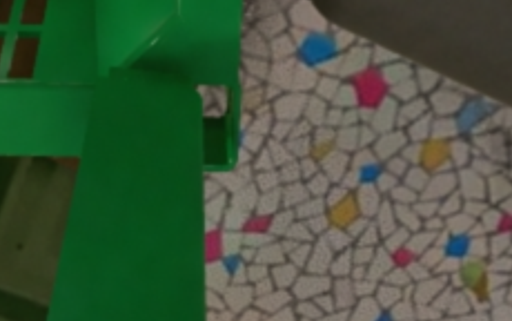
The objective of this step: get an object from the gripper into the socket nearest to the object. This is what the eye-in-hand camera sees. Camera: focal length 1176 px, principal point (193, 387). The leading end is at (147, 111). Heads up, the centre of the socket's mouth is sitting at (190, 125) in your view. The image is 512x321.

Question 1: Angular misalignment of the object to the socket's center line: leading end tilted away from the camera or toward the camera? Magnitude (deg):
away, 1°
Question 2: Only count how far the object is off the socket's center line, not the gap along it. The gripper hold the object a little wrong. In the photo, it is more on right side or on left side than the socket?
Left side
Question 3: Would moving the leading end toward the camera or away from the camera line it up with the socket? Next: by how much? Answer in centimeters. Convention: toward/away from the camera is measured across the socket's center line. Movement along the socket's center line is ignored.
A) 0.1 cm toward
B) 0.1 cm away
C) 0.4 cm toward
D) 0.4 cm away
D
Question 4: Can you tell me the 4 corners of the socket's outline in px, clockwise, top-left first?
(148, 83), (234, 86), (230, 165), (148, 163)
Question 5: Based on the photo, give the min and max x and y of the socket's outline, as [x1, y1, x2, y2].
[148, 83, 234, 165]
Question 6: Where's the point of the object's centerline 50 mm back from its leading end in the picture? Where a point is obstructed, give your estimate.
(137, 226)
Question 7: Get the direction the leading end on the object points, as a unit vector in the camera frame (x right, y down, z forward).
[0.00, -0.55, 0.83]
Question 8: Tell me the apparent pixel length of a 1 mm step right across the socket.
5.2
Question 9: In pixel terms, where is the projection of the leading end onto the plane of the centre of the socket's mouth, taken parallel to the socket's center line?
(148, 106)
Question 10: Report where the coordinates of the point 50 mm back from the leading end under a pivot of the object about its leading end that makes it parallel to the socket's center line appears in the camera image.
(140, 229)
